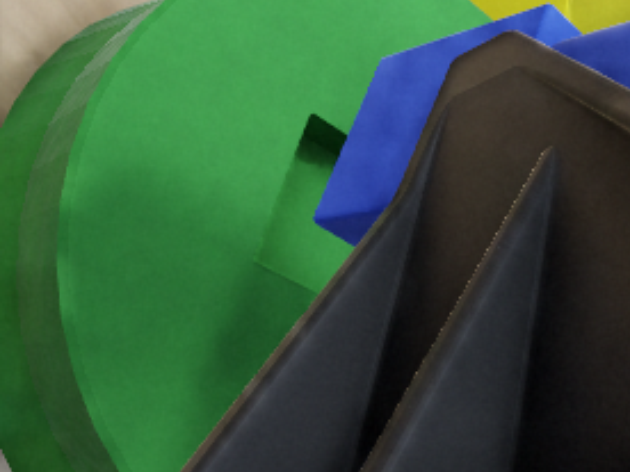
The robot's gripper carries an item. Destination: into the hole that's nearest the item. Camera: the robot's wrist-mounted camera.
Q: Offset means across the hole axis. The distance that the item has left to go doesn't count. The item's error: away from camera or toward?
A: Toward the camera.

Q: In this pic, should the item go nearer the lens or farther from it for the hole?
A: Farther

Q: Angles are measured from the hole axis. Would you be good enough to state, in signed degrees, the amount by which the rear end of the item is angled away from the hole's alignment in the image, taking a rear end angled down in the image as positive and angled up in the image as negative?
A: +4°

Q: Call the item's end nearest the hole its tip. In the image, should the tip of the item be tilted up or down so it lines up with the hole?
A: down

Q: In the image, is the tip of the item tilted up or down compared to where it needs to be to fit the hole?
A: up
